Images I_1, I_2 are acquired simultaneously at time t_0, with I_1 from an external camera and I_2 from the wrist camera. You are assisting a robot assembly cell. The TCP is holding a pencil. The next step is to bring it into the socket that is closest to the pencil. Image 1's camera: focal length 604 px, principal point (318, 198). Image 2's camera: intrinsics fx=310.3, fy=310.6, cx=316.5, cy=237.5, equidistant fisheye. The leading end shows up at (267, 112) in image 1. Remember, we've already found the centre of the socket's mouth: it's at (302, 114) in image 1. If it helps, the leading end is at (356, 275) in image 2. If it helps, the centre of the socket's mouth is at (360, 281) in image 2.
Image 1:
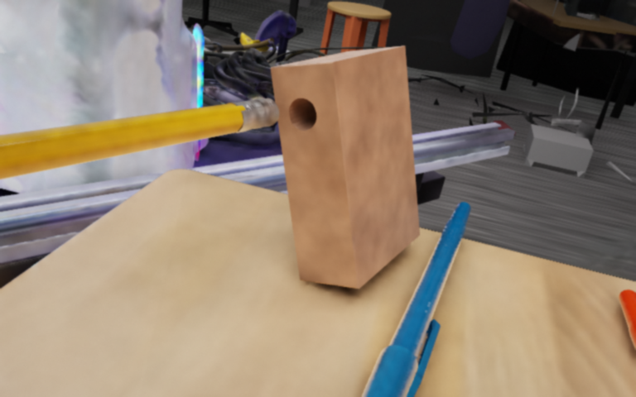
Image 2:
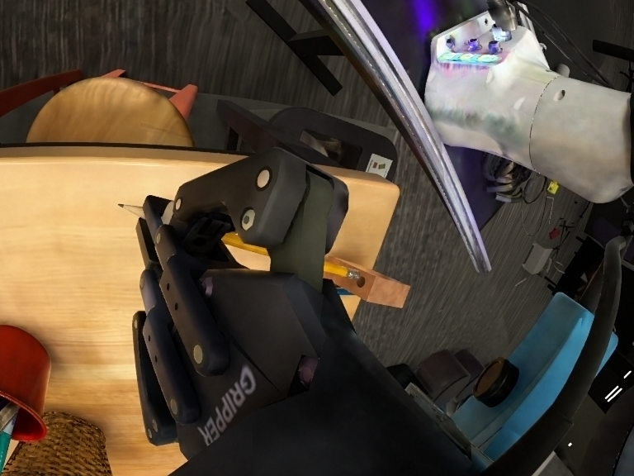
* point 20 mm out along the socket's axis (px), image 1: (260, 128)
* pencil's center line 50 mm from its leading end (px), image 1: (123, 136)
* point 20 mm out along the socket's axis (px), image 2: (343, 277)
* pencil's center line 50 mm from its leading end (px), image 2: (309, 262)
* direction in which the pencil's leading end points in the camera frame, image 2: [0.73, 0.26, 0.63]
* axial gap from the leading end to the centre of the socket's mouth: 10.0 mm
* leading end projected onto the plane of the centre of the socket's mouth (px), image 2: (364, 277)
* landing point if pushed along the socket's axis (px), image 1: (288, 106)

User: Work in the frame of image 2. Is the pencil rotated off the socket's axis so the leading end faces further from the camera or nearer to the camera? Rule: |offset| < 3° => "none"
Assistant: further

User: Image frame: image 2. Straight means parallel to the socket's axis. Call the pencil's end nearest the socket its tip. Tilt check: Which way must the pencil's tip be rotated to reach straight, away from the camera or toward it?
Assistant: The tip must be rotated 4° toward the camera.

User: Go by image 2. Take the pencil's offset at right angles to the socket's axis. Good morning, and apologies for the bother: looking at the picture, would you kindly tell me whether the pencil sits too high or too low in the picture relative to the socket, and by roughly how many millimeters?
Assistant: Too high, by 4.3 mm

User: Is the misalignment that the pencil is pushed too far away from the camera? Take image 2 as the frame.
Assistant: No

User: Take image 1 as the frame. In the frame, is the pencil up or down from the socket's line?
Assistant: It's up from the line in the frame.

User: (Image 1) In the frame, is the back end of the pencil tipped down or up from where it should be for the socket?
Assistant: up

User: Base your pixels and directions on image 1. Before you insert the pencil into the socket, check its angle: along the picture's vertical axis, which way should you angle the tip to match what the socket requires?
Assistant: Up
